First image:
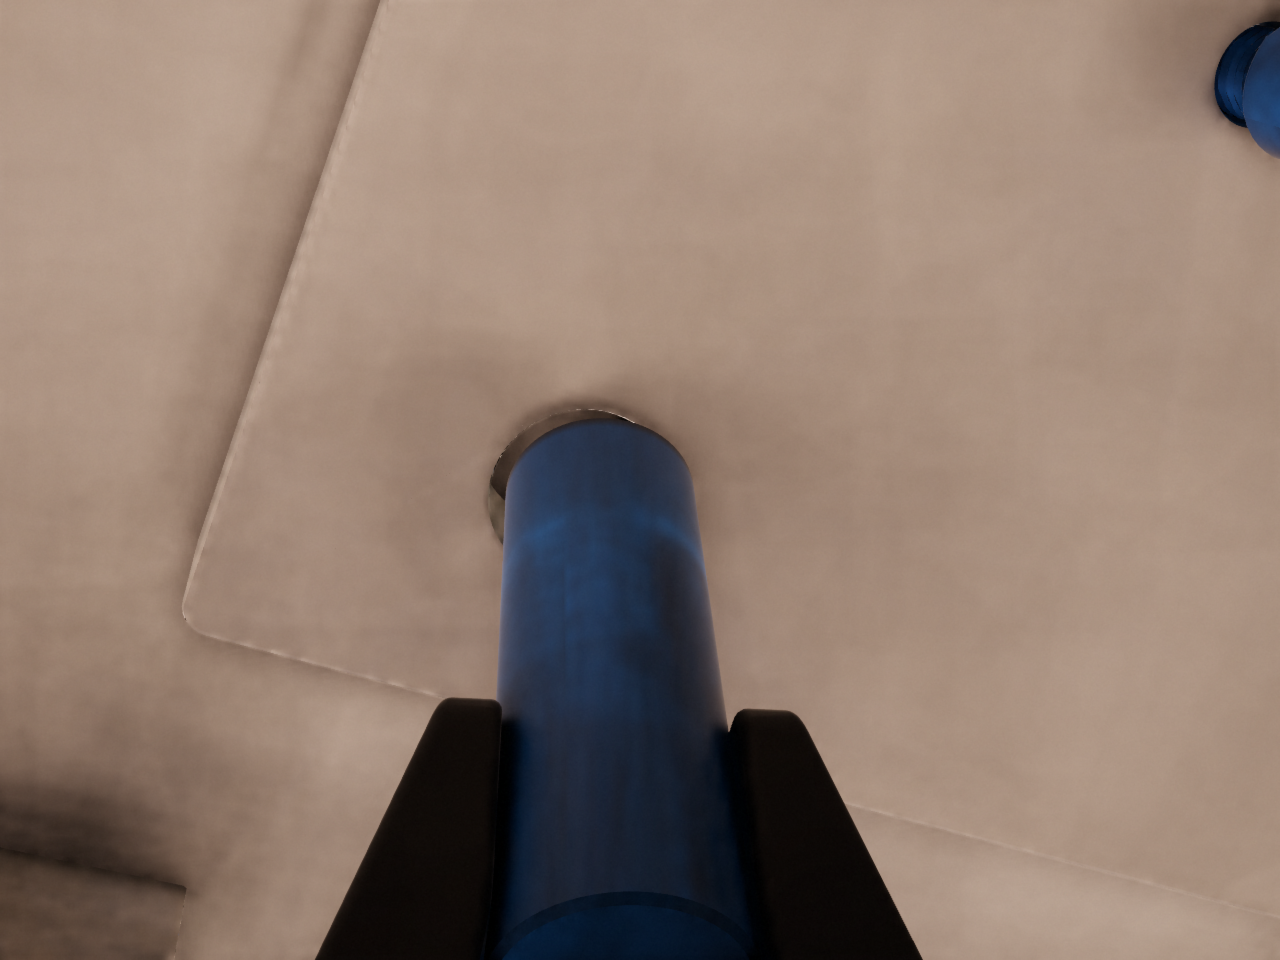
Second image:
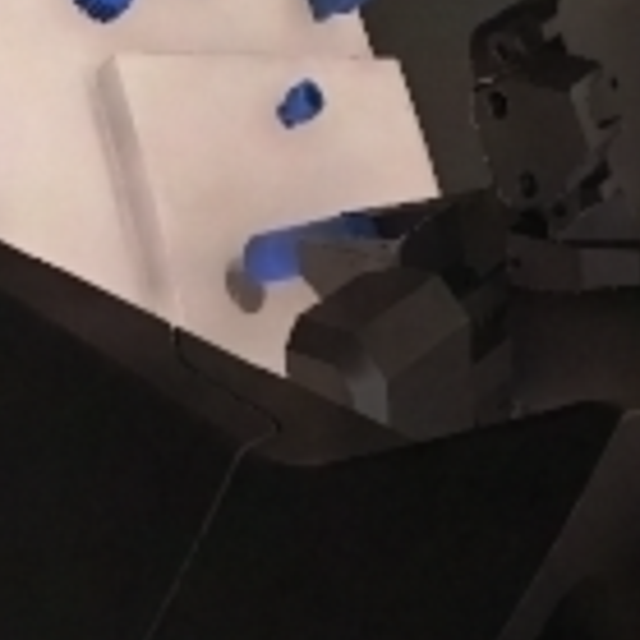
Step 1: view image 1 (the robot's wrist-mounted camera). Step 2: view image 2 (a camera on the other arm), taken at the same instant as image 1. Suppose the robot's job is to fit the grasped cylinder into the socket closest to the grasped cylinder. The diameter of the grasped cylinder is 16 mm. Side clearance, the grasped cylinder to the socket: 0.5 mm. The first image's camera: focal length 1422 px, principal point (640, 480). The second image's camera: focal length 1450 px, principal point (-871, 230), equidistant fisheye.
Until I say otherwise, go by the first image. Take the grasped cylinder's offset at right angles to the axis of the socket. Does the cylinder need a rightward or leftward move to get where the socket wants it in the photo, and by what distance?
Leftward, 1.7 mm

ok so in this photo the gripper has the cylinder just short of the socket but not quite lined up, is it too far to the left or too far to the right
too far to the right

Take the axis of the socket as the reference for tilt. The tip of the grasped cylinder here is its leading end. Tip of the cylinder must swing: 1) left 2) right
1

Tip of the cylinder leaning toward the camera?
Yes

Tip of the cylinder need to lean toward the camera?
No

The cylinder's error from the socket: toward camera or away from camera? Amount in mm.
Toward camera, 5.1 mm.

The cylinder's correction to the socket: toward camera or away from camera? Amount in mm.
Away from camera, 5.1 mm.
